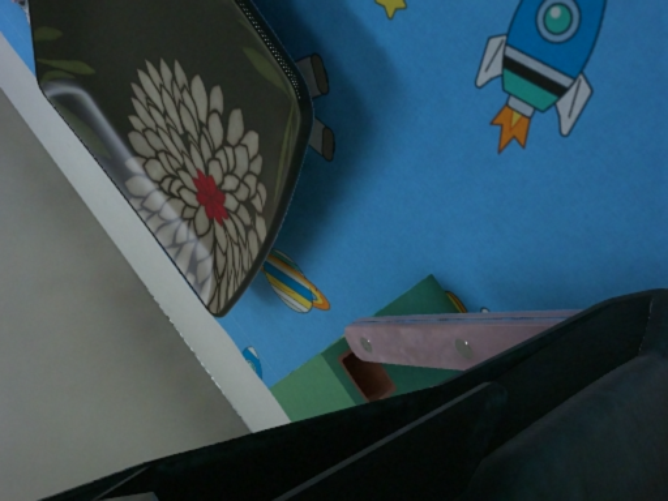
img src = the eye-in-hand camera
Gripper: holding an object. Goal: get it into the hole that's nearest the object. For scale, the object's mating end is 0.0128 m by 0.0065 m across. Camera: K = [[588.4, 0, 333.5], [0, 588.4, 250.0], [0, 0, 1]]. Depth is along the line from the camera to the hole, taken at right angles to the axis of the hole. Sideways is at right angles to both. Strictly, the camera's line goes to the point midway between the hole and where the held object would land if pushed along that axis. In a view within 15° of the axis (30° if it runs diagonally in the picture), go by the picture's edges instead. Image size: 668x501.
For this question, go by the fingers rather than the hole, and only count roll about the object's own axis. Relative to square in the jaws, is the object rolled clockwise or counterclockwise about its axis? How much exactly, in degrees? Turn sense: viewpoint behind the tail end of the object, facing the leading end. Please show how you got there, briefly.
Across its leading end, its midline runs from [348, 327] to [361, 351]
Square in the fingers, that would run from [348, 327] to [361, 350]
So it's rolled about 2° clockwise
Final answer: clockwise, 2 degrees

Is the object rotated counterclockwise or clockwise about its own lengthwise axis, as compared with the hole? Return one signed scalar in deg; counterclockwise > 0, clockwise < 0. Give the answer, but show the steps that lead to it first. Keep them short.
Across its leading end, its midline runs from [348, 327] to [361, 351]
Matched to the hole, that would run from [348, 327] to [361, 351]
So it's rolled about 0°
Final answer: 0

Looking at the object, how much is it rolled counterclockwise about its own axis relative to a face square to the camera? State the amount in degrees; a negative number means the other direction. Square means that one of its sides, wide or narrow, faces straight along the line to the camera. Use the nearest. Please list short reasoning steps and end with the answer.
Across its leading end, its midline runs from [348, 327] to [361, 351]
Square to the camera, that would run from [355, 325] to [354, 353]
So it's rolled about 32° counterclockwise
Final answer: 32

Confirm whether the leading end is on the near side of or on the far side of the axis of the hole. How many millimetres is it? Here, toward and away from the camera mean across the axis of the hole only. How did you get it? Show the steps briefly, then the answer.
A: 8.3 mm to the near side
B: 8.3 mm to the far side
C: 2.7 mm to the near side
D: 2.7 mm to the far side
Leading end at [355, 339], hole at [367, 373]
Gap along the axis ≈ 8.9 mm
Pushed straight in, it lands at [344, 346]
Its miss has a component of 7.0 px to the near side
Scale that way ≈ 2.64 px/mm
Offset = 7.0 / 2.64 = 2.7 mm
Final answer: C

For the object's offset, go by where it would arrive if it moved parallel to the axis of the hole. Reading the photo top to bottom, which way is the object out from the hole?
Toward the top

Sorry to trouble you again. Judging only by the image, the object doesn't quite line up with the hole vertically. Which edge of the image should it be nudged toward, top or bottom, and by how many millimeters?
Bottom, 11.6 mm
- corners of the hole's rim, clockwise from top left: [340, 360], [363, 343], [393, 386], [371, 405]
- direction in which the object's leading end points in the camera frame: [-0.45, 0.12, 0.89]
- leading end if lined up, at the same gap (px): [379, 367]
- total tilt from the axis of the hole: 16 degrees
